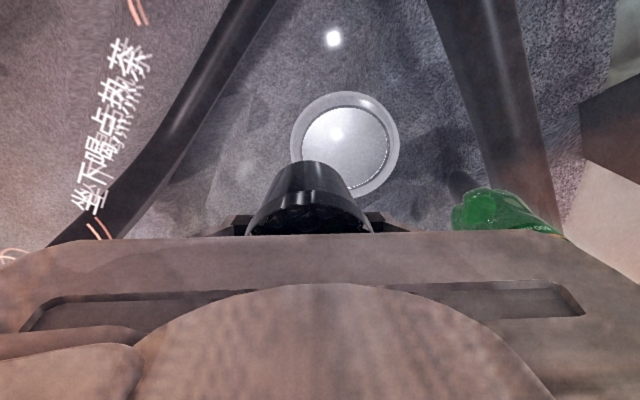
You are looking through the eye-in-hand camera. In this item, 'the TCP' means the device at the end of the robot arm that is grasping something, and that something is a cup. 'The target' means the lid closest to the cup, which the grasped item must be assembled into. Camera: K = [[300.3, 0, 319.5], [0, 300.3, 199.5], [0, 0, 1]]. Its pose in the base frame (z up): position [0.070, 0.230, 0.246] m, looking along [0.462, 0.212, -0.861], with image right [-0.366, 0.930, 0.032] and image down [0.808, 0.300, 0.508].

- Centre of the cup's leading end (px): (308, 195)
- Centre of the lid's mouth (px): (345, 152)
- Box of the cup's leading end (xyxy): [269, 159, 345, 226]
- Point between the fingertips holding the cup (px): (309, 224)
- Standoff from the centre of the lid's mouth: 4 mm
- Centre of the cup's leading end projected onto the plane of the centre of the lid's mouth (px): (308, 192)
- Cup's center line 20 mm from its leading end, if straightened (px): (308, 211)

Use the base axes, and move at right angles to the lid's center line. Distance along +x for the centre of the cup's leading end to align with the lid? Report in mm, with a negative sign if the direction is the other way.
-35

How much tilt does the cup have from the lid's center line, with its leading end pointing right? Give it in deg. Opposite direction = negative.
-1

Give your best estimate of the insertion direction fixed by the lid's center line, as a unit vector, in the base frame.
[0.00, 0.00, -1.00]

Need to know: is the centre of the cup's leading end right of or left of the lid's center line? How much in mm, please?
27 mm left

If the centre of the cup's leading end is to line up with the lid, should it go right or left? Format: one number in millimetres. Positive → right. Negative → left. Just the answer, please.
27

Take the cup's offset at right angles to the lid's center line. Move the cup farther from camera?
No

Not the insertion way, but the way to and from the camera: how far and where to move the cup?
25 mm closer to the camera

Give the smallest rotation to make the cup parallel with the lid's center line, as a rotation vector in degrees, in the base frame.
[1, 1, 0]

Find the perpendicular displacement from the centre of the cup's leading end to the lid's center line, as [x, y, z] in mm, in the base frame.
[-34.7, 12.0, 0.0]
